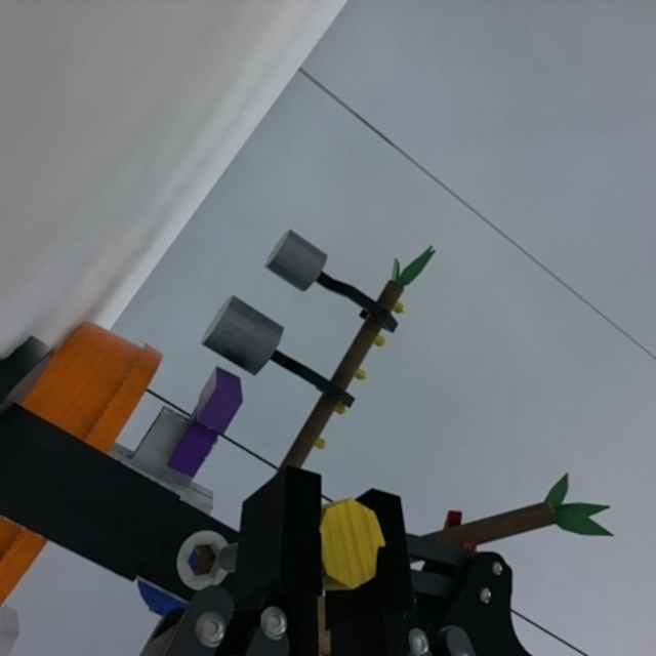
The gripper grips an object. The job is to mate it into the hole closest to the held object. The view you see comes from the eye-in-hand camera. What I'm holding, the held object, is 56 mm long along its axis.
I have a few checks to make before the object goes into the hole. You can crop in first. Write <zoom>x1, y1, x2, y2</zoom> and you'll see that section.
<zoom>180, 500, 300, 620</zoom>
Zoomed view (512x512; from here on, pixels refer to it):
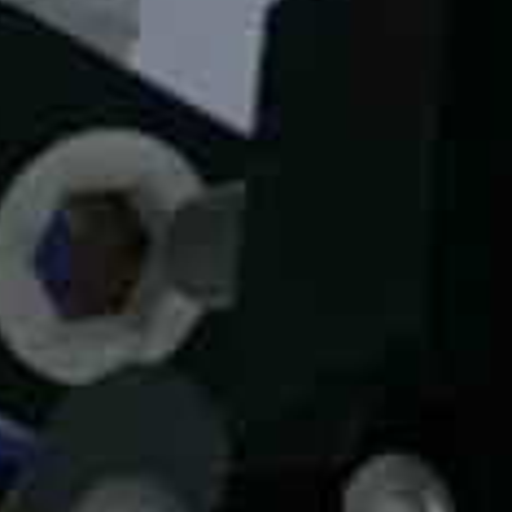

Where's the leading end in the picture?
[183, 251]

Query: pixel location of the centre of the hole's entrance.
[104, 255]

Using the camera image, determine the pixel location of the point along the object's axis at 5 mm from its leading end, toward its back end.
[218, 246]

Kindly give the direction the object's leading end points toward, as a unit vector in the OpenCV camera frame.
[-0.54, 0.36, 0.76]

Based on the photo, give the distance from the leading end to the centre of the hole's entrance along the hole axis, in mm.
4.9

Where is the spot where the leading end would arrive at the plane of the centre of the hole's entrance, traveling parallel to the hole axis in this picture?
[155, 247]

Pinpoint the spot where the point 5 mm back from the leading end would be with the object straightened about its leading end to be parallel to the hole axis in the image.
[212, 254]

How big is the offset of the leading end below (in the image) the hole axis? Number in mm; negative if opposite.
-0.8

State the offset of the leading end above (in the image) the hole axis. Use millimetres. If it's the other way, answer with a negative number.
0.8

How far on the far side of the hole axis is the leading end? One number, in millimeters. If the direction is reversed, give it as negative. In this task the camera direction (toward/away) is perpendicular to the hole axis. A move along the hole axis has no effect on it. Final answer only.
3.1

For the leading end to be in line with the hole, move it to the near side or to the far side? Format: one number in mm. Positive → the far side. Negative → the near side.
-3.1

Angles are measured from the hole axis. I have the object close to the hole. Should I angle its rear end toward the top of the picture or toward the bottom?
Bottom
